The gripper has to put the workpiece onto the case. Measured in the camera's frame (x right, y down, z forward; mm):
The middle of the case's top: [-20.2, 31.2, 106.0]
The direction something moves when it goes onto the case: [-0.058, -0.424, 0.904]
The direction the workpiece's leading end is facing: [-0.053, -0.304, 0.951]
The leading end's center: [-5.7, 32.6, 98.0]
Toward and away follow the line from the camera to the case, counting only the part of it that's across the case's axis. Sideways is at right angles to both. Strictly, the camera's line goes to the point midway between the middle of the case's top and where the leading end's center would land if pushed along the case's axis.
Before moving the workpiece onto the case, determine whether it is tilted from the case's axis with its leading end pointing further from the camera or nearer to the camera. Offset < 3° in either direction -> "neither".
further

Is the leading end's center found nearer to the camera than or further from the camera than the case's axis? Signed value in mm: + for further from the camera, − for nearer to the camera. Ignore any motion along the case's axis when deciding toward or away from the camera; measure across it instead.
-3.7

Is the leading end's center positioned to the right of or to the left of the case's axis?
right

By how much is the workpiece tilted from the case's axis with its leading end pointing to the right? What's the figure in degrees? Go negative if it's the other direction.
1.1
